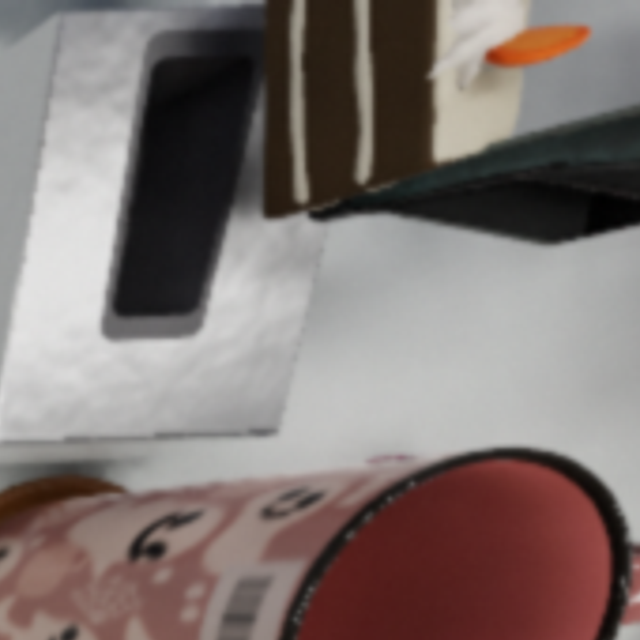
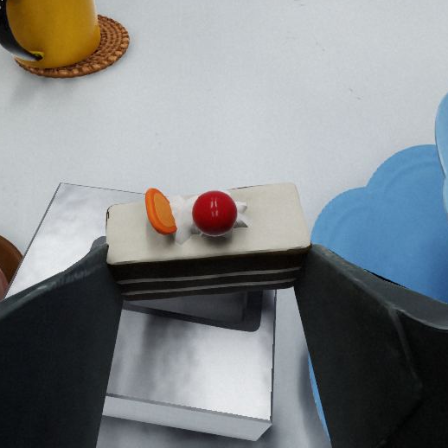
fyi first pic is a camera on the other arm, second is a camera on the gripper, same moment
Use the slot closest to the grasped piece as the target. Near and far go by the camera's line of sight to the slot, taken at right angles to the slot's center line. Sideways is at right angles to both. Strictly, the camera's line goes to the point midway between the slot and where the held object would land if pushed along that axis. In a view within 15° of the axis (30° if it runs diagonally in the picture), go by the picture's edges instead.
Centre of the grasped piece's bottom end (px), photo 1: (299, 83)
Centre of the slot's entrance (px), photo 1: (179, 190)
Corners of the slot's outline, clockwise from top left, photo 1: (153, 57), (257, 53), (202, 314), (105, 318)
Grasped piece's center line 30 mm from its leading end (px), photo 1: (458, 11)
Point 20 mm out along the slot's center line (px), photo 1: (254, 157)
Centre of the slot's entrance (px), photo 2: (172, 279)
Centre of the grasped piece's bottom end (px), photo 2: (206, 264)
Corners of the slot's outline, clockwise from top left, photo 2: (108, 238), (250, 258), (245, 324), (86, 300)
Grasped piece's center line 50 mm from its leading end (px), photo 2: (206, 197)
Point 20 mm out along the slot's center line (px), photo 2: (169, 257)
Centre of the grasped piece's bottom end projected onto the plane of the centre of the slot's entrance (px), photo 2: (205, 290)
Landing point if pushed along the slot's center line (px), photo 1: (201, 130)
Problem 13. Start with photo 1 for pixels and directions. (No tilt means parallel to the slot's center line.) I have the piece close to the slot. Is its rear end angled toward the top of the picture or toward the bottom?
Bottom
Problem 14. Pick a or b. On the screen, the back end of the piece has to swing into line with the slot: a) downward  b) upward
b
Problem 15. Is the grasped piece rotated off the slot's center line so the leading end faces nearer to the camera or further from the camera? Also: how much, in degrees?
Nearer, 4 degrees
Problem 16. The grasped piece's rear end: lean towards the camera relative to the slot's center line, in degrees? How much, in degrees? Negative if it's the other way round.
-4
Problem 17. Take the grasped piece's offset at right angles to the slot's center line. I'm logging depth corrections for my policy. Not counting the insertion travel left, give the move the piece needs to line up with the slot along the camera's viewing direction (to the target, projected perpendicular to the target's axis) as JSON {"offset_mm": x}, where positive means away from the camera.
{"offset_mm": -9}
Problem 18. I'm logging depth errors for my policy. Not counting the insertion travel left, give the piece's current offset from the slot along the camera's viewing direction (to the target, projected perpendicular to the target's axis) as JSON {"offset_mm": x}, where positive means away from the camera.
{"offset_mm": 9}
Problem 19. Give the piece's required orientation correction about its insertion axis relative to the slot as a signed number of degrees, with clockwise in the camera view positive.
14°
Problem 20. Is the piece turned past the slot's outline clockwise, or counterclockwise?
counterclockwise
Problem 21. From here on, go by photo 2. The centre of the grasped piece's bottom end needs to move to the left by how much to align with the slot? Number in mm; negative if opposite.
14
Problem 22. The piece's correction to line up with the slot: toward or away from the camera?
Away
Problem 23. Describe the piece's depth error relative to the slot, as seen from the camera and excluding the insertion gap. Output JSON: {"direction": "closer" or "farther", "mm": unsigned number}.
{"direction": "closer", "mm": 6}
